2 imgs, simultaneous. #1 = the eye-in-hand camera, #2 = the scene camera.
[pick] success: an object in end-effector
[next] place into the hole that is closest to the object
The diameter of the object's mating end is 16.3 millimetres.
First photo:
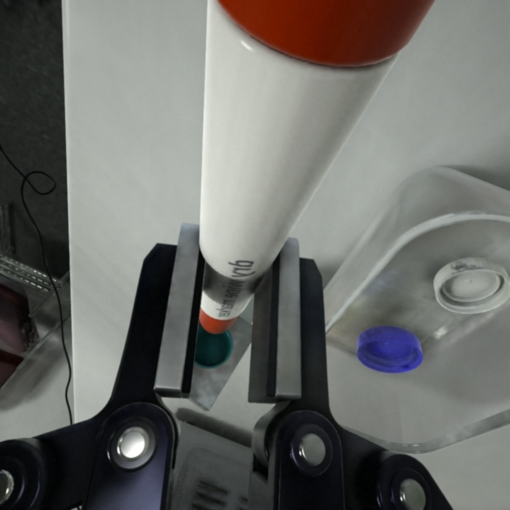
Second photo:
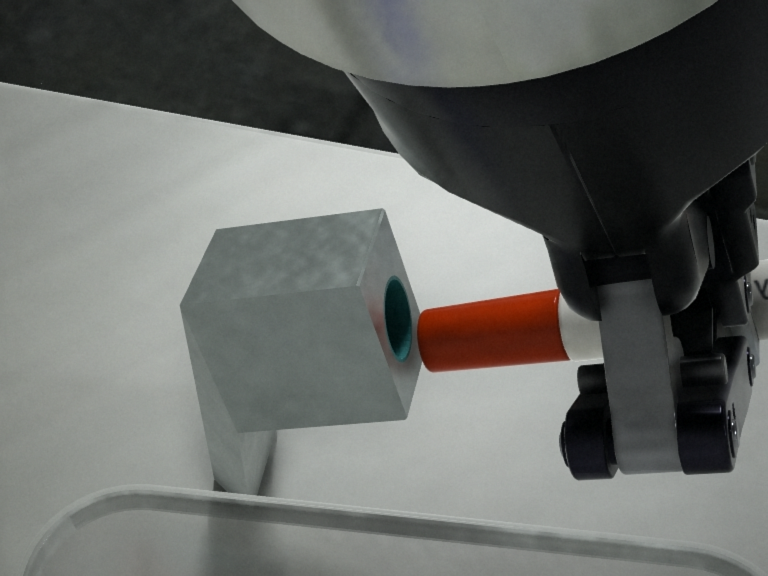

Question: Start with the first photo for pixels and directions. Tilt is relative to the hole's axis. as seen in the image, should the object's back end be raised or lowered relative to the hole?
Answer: it should be raised.
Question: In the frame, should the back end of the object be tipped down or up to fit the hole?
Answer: up
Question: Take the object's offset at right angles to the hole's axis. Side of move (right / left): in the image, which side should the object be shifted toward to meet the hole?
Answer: Left
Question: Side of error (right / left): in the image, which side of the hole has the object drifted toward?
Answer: Right
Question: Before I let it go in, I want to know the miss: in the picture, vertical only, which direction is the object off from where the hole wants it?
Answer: Up
